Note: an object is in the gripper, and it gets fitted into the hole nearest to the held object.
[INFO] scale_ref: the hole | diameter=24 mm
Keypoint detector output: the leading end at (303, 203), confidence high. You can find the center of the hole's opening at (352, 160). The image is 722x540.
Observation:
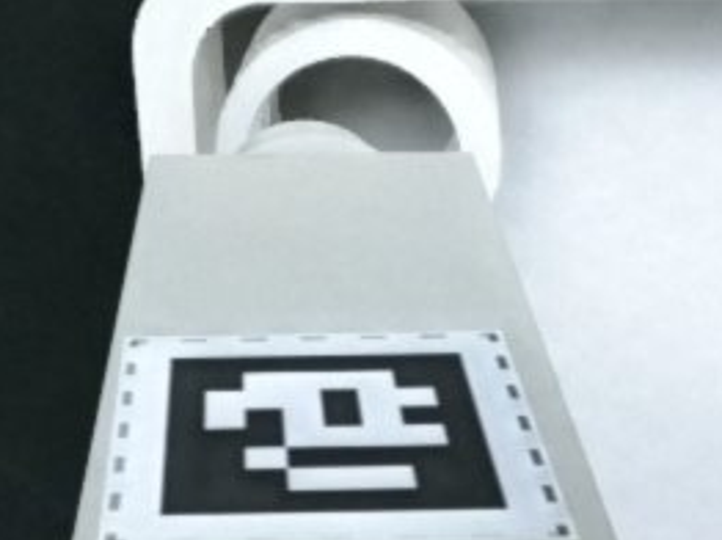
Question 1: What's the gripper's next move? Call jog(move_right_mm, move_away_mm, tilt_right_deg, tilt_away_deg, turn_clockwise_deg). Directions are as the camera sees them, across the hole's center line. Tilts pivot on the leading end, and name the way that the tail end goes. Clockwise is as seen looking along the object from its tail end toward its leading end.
jog(4.4, -3.9, -6, 2, 0)
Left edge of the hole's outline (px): (247, 139)
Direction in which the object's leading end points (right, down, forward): [0.01, -0.46, 0.89]
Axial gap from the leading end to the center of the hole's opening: 6 mm
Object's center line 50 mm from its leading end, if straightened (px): (250, 425)
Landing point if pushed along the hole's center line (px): (308, 184)
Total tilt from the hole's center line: 6°
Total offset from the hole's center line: 6 mm
